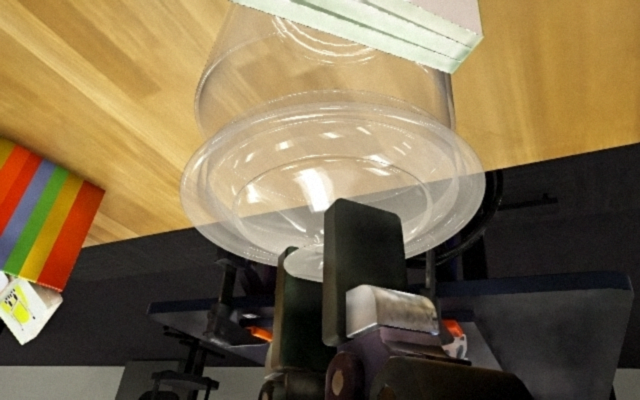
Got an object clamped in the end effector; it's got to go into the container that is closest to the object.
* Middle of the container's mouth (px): (322, 138)
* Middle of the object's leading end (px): (330, 182)
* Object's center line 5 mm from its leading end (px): (331, 194)
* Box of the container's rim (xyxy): [198, 33, 451, 203]
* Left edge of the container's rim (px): (199, 124)
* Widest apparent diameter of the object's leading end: 260 px
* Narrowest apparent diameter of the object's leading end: 153 px
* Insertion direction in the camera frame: [0.10, -0.85, 0.52]
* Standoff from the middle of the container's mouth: 17 mm
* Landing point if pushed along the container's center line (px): (335, 142)
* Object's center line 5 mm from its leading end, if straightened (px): (329, 194)

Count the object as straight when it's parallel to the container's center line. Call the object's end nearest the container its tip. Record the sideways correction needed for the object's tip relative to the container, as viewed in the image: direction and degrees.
Right, 7°

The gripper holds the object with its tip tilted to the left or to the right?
The tip is tilted to the left.

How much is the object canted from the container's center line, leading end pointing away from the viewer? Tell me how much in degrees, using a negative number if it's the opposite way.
+1
